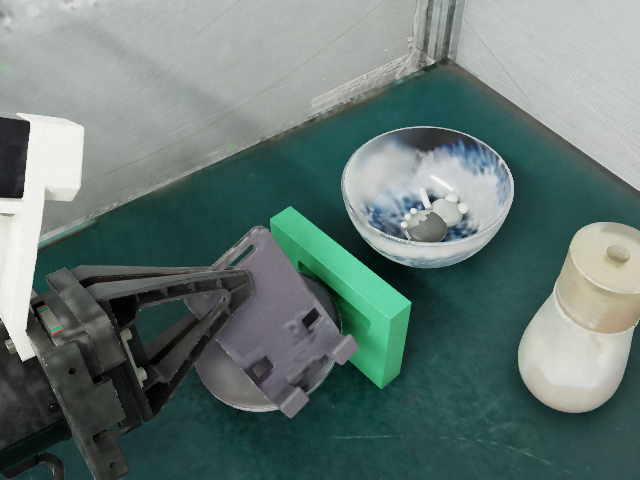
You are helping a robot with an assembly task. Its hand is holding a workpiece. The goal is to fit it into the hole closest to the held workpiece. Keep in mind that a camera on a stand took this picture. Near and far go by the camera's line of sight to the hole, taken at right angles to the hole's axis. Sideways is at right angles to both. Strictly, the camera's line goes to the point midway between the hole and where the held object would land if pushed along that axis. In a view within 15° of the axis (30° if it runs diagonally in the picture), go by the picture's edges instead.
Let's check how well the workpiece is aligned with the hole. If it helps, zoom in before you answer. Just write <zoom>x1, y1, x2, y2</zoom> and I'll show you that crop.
<zoom>140, 130, 440, 430</zoom>
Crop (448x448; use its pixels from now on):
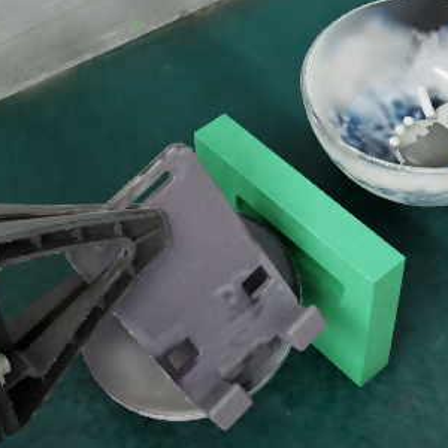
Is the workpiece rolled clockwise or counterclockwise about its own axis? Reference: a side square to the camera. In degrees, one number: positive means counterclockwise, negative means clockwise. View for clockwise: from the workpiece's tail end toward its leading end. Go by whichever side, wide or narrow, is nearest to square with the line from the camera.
26.3
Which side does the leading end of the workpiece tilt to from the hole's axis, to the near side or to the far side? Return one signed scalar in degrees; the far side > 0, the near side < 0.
-11.9
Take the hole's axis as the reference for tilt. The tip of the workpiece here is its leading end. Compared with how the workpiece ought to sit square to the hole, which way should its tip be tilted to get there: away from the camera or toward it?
Away from the camera
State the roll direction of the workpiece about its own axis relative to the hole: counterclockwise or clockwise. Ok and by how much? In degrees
clockwise, 0.7 degrees
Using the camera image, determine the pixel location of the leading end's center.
(269, 231)
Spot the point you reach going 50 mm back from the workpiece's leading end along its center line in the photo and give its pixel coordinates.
(178, 320)
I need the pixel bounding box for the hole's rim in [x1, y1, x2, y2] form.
[235, 193, 344, 300]
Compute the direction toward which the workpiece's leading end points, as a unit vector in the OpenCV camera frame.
[0.69, -0.67, 0.27]
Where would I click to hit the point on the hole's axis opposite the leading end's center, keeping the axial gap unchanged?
(282, 249)
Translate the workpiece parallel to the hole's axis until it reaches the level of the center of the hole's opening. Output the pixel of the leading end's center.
(275, 226)
